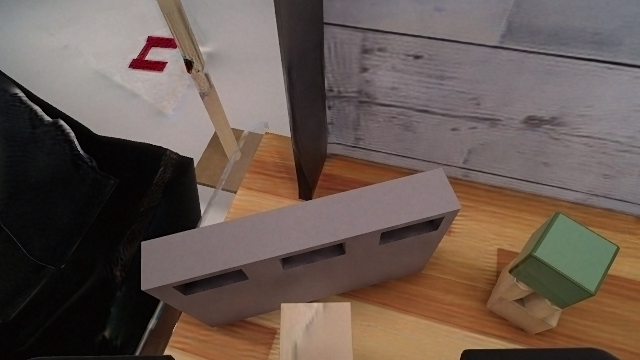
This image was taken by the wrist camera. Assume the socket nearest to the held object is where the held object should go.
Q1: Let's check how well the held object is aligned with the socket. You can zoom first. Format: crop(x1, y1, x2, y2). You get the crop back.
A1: crop(240, 180, 420, 360)
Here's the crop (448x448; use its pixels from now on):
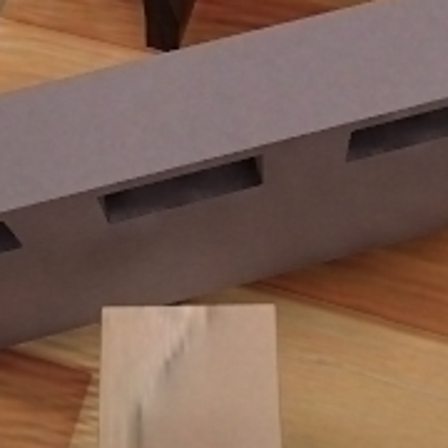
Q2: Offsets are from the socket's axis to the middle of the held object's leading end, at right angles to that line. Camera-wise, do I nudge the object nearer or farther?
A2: farther
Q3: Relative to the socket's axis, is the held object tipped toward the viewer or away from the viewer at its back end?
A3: away
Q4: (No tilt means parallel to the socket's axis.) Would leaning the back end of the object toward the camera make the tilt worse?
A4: No
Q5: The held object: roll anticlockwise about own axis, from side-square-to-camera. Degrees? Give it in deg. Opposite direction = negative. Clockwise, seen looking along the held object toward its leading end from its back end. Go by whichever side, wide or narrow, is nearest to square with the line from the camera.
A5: 1
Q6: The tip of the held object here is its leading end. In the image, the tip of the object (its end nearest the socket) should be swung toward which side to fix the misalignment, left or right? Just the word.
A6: left
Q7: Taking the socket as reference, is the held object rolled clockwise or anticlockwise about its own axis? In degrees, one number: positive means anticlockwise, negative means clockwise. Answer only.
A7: -2
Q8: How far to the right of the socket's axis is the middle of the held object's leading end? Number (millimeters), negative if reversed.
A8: -4.0
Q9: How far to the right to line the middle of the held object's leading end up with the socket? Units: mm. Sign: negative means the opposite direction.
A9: 4.0
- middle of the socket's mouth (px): (183, 190)
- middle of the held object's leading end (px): (189, 310)
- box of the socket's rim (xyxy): [96, 154, 262, 224]
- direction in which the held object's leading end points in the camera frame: [-0.01, -0.89, 0.45]
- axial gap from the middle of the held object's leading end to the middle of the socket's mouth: 21.9 mm
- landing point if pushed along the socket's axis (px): (161, 191)
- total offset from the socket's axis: 4.7 mm
